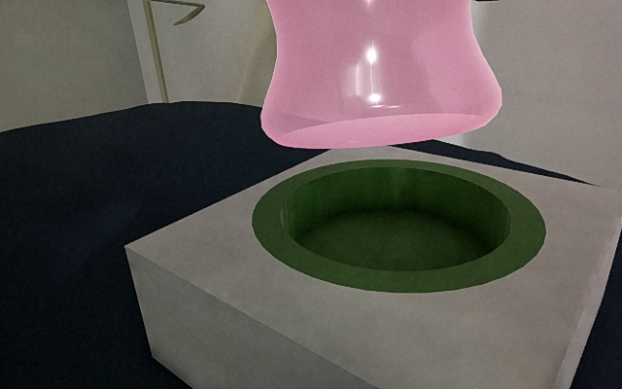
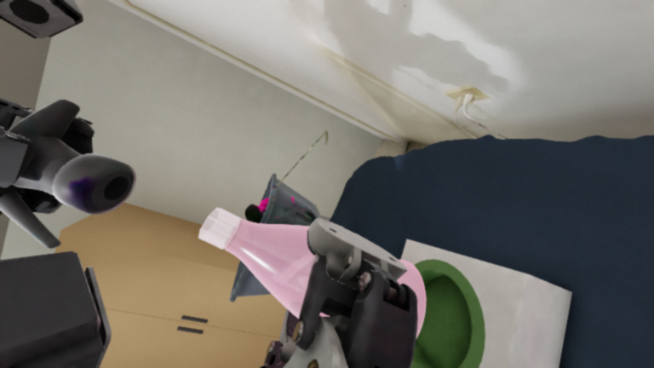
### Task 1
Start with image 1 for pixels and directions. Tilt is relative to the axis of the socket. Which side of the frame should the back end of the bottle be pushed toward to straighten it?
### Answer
Right
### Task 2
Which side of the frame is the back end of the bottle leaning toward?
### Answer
Left
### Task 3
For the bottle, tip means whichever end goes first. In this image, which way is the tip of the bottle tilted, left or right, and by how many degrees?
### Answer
Right, 5 degrees
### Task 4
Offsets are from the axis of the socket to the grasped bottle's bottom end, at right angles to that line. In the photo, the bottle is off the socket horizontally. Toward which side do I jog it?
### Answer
The right side
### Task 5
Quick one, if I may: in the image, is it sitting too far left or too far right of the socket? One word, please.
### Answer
left
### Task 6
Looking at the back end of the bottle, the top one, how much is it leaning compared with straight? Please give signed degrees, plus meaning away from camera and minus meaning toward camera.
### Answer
+9°
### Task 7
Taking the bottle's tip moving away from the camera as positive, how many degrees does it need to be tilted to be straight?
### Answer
9°
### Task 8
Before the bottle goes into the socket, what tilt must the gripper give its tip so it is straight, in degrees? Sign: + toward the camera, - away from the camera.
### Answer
-9°
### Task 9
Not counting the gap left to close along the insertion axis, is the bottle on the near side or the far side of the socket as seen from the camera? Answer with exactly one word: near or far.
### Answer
far
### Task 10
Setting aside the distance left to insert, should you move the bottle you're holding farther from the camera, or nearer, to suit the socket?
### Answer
Nearer
